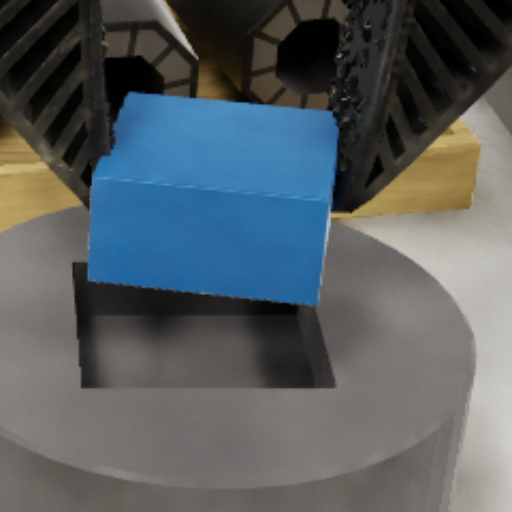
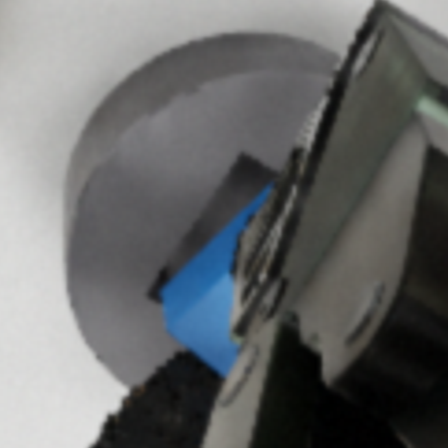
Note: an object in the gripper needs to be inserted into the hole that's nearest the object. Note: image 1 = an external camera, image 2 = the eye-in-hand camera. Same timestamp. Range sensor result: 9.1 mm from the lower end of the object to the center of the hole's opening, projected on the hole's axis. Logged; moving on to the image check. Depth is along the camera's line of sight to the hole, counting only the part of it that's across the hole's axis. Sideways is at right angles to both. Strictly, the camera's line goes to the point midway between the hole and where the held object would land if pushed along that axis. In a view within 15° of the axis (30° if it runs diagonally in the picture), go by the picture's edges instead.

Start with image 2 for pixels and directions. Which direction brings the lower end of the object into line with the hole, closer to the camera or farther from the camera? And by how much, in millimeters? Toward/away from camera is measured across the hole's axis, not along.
Farther, 1.5 mm
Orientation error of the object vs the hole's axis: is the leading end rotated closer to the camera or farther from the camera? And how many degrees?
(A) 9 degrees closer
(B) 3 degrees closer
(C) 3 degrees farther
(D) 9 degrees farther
C
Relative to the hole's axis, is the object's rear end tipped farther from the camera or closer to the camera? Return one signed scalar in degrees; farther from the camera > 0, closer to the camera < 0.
-3
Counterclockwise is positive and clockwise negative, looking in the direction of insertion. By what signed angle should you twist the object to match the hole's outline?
+12°
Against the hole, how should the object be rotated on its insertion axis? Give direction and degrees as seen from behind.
Anticlockwise 12°
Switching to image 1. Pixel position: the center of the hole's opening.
(197,321)
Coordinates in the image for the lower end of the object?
(214,245)
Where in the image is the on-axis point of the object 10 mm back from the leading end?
(221,159)
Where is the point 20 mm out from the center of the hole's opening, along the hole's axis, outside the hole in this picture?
(209,158)
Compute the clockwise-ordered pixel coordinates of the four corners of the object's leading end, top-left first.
(121,190), (331,211), (317,307), (86,282)
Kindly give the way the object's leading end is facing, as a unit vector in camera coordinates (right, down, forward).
[-0.03, 0.85, 0.53]
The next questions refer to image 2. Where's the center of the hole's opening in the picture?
(266,264)
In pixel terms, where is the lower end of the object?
(277,284)
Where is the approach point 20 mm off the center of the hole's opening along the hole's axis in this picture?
(293,333)
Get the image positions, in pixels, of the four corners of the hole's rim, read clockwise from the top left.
(241,152), (385,233), (287,364), (144,296)
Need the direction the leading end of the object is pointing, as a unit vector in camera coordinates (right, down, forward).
[-0.10, -0.43, 0.90]
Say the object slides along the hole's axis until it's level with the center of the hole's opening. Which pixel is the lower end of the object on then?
(265,255)
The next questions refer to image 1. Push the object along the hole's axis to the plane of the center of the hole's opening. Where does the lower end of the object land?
(208,317)
